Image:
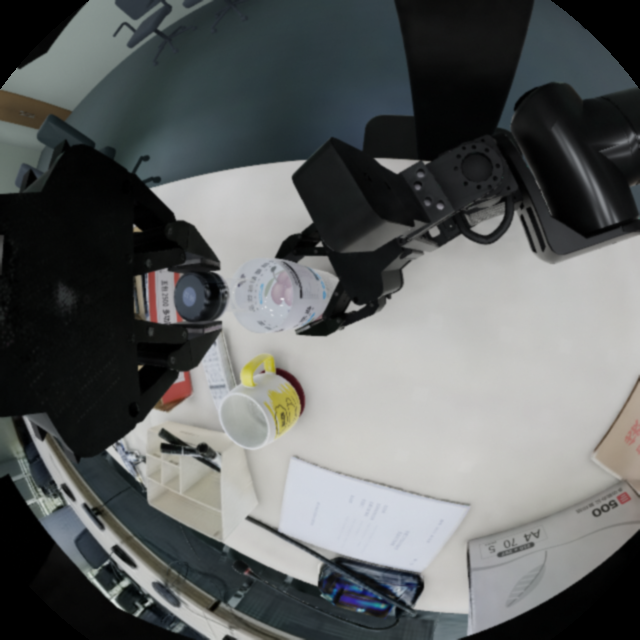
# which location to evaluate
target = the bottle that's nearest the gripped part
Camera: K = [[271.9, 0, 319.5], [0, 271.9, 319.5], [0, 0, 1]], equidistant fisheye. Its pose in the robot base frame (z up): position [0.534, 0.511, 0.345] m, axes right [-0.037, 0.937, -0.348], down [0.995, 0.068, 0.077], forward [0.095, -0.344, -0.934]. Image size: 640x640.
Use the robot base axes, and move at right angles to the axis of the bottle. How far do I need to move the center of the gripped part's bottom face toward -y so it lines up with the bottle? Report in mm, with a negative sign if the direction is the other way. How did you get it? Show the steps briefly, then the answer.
Move toward the bottom of the picture ≈ -0.8 mm, along [1.00, 0.02, 0.00]
Move away from the viewer ≈ 1.7 mm, along [0.02, -1.00, 0.00]
y: -0.8 × 0.02 + 1.7 × -1.0 = -1.7 mm
So: 1.7
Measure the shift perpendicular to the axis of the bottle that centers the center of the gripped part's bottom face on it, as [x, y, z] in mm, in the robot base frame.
[-0.8, -1.7, 0.0]
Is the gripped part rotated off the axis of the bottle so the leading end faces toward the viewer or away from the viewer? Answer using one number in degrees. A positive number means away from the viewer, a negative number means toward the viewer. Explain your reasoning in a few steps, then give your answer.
If it were straight, the gripped part would be seen about 43° from end-on
It's seen about 40° from end-on
Its tail end leans 43 - 40 = 3° toward the viewer, so its leading end points away from the viewer
So: 3
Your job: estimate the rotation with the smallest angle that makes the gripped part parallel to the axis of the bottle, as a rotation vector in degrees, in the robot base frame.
[3, 0, 0]
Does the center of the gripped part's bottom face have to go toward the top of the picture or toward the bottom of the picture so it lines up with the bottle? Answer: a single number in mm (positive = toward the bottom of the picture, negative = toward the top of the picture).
-0.8
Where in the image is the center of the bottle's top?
[230, 294]
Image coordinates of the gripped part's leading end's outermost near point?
[230, 296]
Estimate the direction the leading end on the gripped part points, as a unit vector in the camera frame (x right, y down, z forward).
[0.29, -0.08, 0.95]
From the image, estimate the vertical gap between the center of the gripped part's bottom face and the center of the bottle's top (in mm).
23.2
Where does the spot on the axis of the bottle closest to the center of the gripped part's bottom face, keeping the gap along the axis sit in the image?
[208, 295]
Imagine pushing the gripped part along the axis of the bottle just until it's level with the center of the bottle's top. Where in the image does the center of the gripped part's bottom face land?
[232, 296]
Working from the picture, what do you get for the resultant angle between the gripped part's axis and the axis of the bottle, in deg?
3
